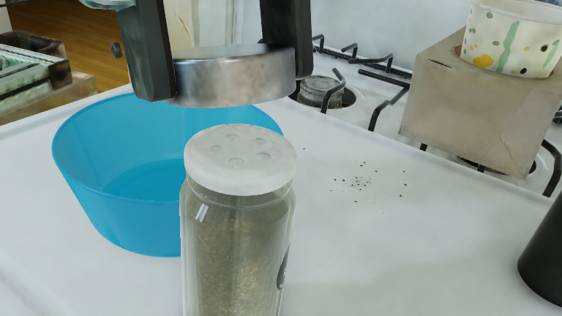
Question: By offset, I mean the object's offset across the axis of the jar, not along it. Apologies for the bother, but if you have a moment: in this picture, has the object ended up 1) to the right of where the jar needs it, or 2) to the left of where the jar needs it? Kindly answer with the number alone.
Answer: 2
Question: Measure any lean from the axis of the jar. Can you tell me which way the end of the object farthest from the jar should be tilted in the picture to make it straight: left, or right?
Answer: Right
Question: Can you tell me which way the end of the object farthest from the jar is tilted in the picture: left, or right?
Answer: Left
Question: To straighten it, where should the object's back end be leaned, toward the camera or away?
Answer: It should be leaned toward the camera.
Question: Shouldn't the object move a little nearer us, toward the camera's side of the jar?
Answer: Yes
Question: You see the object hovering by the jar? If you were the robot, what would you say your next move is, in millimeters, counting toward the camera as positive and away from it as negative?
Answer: +7 mm
